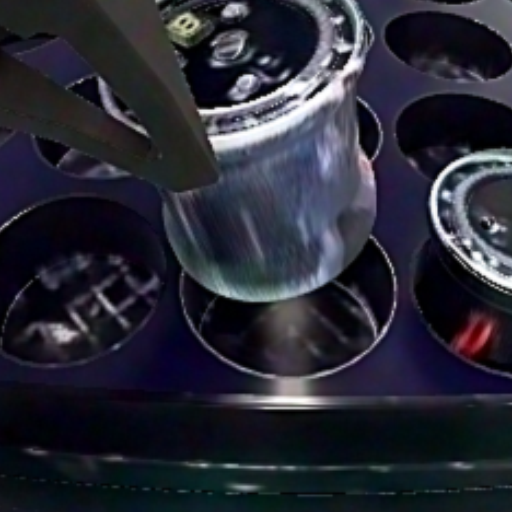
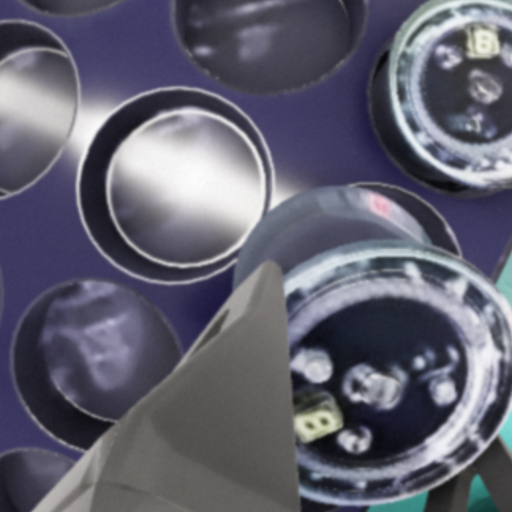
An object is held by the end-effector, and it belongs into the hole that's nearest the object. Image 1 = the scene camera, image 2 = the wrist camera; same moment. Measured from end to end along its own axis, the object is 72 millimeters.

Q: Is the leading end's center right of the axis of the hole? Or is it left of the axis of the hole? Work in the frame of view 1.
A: left
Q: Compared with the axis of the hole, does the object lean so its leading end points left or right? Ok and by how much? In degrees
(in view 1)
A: right, 11°
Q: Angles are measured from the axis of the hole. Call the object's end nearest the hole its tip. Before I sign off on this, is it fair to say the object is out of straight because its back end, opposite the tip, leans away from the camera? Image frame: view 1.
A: No
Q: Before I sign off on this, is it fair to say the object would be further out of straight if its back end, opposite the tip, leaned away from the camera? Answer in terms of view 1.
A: No
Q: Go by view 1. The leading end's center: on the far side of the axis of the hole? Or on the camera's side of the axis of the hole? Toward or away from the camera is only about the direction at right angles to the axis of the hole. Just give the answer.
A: far side
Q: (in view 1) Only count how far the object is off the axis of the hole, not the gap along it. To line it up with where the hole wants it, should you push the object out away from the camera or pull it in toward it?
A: Pull in
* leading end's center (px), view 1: (272,212)
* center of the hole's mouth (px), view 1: (287,282)
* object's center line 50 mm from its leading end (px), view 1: (243,102)
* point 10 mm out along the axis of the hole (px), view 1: (288,263)
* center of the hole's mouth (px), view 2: (371,280)
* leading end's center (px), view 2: (334,284)
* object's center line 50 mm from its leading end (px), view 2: (364,350)
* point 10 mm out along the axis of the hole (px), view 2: (376,284)
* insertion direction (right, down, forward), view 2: [-0.14, -0.23, 0.96]
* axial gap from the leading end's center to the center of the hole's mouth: 18 mm
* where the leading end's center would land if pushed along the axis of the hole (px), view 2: (328,277)
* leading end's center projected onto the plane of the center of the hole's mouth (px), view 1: (271,247)
